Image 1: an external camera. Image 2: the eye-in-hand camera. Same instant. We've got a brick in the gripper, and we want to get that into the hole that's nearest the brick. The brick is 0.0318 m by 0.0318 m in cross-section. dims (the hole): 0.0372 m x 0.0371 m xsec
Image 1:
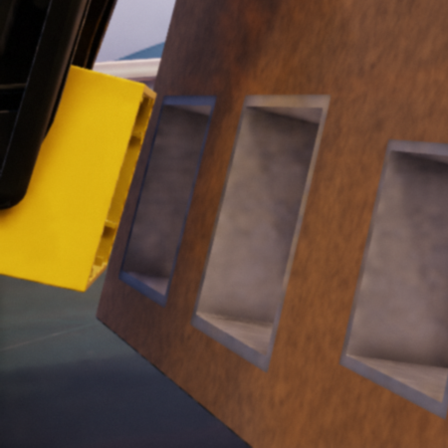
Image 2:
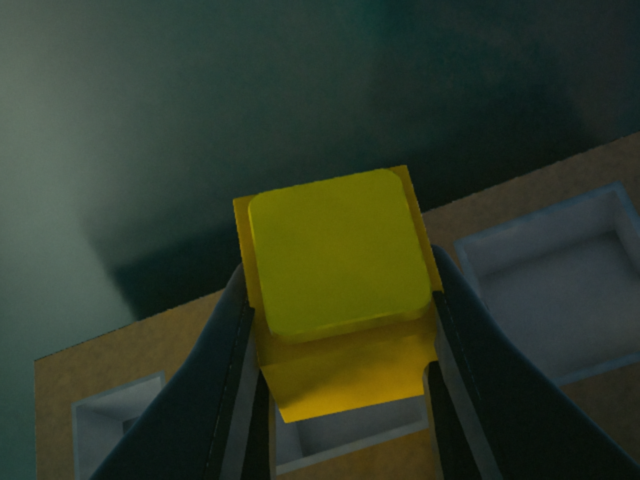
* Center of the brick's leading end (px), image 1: (124, 183)
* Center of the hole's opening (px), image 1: (255, 218)
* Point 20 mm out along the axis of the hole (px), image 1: (131, 194)
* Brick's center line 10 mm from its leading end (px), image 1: (61, 168)
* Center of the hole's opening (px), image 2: (328, 368)
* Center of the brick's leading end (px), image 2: (344, 336)
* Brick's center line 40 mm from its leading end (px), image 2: (337, 255)
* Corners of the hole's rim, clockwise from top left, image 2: (247, 324), (380, 275), (422, 419), (273, 467)
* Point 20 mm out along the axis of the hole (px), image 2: (298, 345)
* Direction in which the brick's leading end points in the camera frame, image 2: [0.06, 0.45, 0.89]
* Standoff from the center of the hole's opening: 19 mm
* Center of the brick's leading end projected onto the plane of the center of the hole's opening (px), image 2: (370, 359)
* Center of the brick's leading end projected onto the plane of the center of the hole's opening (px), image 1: (236, 205)
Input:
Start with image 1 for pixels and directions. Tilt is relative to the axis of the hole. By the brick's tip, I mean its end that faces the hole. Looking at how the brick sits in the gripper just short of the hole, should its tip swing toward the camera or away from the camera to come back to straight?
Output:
Its tip should swing 17° away from the camera.
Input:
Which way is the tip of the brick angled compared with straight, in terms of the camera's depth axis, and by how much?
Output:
Toward the camera, 17°
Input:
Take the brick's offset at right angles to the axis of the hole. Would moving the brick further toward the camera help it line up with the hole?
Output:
Yes
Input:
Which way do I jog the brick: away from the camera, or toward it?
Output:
toward
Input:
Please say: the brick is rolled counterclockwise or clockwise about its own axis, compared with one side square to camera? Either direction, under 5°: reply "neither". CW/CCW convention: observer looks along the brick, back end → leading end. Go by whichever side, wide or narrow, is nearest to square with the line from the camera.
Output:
neither
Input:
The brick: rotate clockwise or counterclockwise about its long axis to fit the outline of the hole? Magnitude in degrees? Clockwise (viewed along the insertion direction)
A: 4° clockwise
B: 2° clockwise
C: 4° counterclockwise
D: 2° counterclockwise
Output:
D
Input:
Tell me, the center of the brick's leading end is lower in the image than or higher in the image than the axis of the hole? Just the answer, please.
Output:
Higher
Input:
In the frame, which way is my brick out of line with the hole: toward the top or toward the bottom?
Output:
top
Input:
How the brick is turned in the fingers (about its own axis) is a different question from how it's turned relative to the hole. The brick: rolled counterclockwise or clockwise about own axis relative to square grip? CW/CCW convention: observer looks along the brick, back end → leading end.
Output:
Counterclockwise
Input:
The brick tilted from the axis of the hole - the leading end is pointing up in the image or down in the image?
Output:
Down
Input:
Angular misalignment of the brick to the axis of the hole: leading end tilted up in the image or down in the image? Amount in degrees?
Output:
Down, 3°
